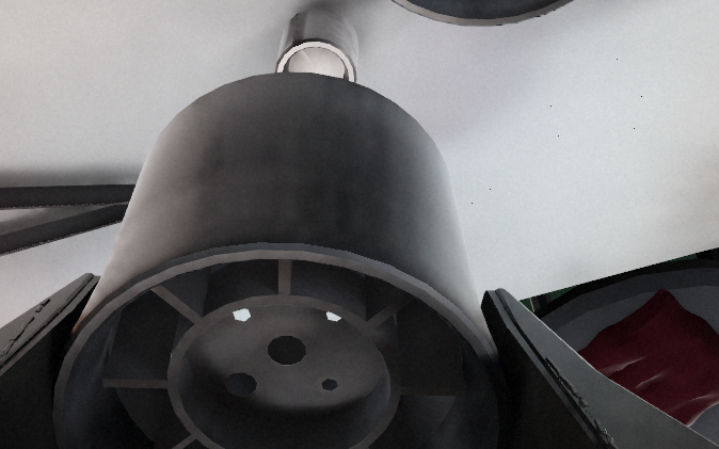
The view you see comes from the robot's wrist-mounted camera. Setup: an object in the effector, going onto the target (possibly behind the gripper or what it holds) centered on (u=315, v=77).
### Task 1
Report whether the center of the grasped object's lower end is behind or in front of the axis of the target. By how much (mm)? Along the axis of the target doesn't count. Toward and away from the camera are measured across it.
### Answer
1.9 mm in front
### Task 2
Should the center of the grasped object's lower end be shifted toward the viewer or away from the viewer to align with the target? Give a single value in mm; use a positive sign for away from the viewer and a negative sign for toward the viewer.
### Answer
1.9
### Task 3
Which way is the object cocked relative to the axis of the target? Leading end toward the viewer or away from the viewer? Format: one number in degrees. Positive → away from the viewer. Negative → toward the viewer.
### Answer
0
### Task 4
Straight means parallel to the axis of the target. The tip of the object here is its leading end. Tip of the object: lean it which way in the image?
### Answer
Right
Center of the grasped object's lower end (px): (296,215)
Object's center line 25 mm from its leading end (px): (289,309)
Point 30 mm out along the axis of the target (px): (306,142)
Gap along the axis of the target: 59.3 mm
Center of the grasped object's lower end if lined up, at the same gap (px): (296,225)
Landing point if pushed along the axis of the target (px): (314,69)
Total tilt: 2°
